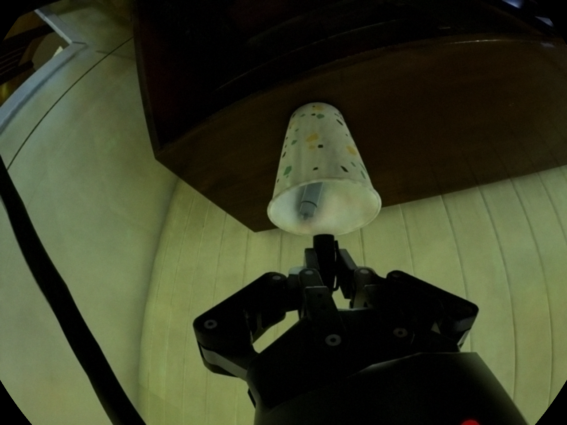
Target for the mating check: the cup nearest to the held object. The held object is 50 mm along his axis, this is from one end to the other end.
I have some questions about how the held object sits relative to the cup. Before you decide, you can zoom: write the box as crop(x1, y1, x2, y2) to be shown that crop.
crop(180, 120, 390, 330)
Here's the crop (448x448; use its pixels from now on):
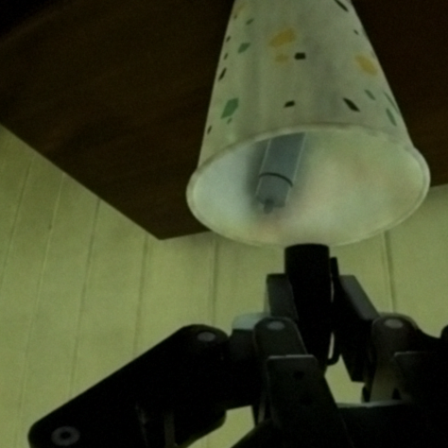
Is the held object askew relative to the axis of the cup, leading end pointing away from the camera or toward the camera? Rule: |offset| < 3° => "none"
Toward
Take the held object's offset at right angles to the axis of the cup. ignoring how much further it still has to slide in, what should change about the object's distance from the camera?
make it closer
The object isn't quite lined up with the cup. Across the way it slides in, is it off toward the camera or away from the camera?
away
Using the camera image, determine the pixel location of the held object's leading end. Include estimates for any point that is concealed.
(306, 249)
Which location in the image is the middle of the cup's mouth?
(308, 200)
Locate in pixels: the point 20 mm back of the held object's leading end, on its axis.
(308, 303)
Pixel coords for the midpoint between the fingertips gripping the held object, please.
(309, 301)
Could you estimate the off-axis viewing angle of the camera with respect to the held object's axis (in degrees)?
75
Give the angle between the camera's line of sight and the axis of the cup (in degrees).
61
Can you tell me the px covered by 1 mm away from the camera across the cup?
1.3
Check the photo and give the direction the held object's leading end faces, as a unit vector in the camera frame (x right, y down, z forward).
[0.02, -0.93, 0.37]
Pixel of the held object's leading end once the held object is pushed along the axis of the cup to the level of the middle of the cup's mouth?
(305, 212)
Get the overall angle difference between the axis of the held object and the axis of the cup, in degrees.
8
